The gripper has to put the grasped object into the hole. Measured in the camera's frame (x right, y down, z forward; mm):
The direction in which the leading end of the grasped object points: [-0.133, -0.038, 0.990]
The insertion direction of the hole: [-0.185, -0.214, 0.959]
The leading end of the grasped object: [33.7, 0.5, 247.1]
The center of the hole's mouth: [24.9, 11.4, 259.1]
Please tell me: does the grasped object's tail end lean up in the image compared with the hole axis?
yes
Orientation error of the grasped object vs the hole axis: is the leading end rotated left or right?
right
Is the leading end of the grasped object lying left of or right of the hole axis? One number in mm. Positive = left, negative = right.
-6.9
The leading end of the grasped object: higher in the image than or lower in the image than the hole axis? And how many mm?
higher, 13.3 mm
